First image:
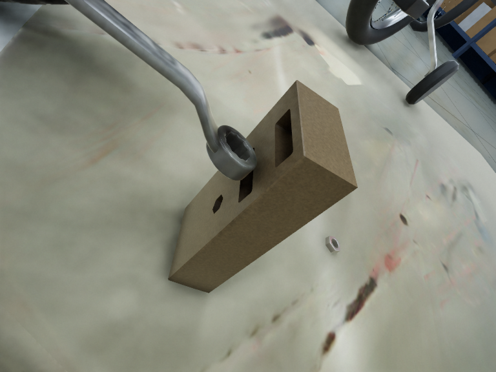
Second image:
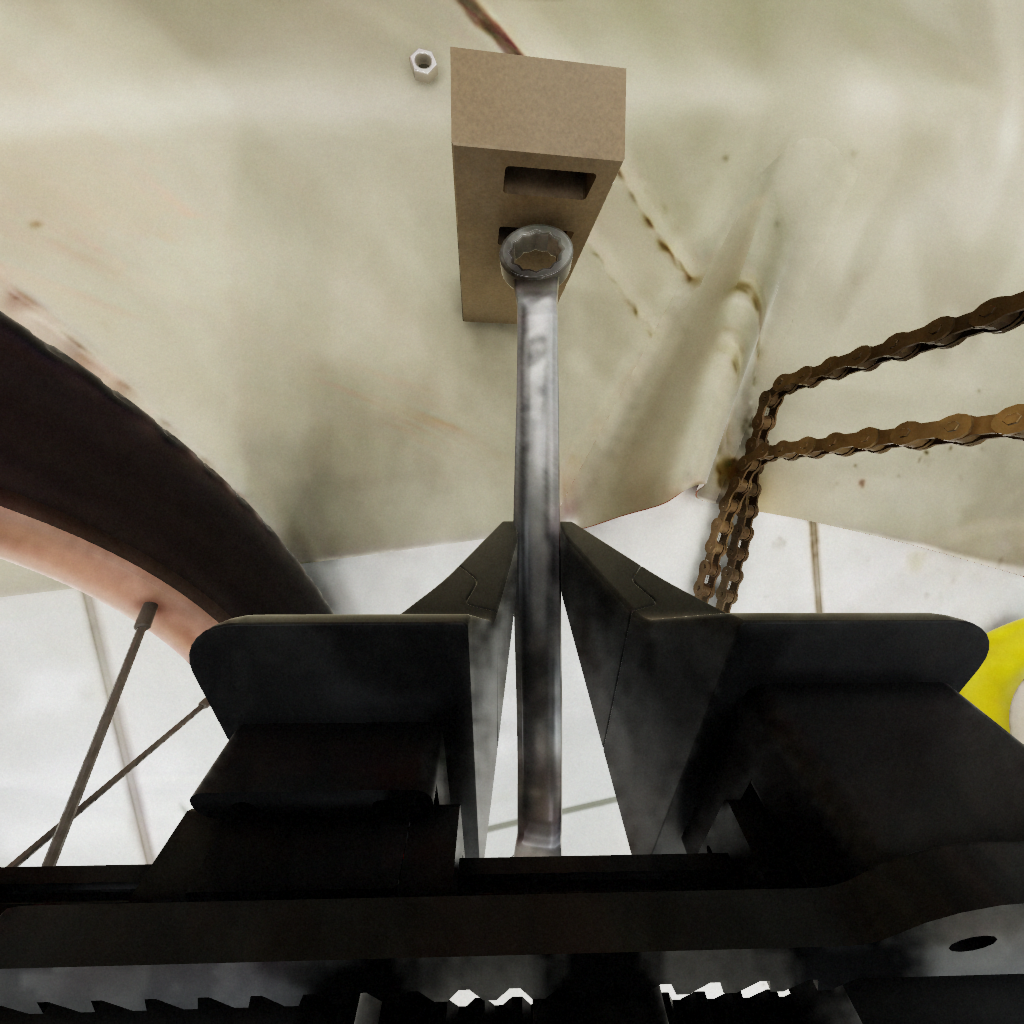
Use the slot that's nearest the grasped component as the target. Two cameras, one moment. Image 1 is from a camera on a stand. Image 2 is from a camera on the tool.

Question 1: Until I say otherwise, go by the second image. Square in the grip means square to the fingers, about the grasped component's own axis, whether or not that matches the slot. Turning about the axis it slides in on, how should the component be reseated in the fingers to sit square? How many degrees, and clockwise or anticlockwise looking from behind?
6 degrees clockwise
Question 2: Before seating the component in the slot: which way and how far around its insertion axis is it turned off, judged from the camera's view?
counterclockwise 11°
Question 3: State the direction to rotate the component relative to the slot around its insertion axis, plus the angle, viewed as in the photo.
clockwise, 11°
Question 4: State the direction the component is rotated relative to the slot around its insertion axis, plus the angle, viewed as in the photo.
counterclockwise, 11°
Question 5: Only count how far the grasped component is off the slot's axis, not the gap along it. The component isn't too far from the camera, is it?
No, it isn't.
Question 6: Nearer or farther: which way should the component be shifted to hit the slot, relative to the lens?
Farther
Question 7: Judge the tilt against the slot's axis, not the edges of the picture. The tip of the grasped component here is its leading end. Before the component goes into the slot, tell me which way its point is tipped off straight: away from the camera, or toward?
Away
